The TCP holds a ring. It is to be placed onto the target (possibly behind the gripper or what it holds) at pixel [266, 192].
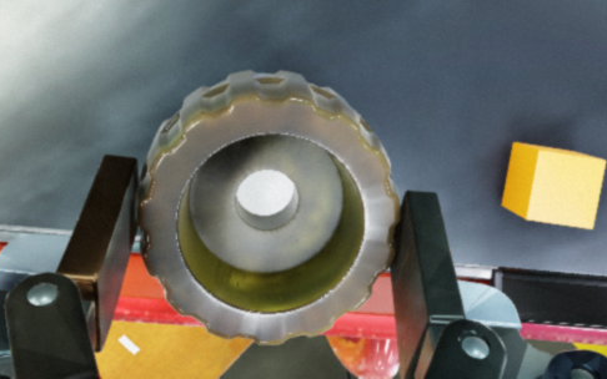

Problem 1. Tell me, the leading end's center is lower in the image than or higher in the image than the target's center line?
higher

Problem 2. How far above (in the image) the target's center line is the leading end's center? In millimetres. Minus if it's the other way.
+2.4

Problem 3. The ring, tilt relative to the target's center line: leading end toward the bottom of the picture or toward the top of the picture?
up

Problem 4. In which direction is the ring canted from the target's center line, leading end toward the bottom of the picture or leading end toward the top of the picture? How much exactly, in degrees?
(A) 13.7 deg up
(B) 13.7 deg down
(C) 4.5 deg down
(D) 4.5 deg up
D
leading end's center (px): (264, 186)
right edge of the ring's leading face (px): (380, 183)
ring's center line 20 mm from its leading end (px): (268, 209)
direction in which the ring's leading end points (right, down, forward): [-0.11, -0.19, 0.97]

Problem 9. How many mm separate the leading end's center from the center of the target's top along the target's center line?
Can't tell exactly when looking along the axis: probably 0 to 15 mm. A side view would settle it.
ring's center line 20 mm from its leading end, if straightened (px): (269, 203)
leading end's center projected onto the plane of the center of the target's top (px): (263, 184)
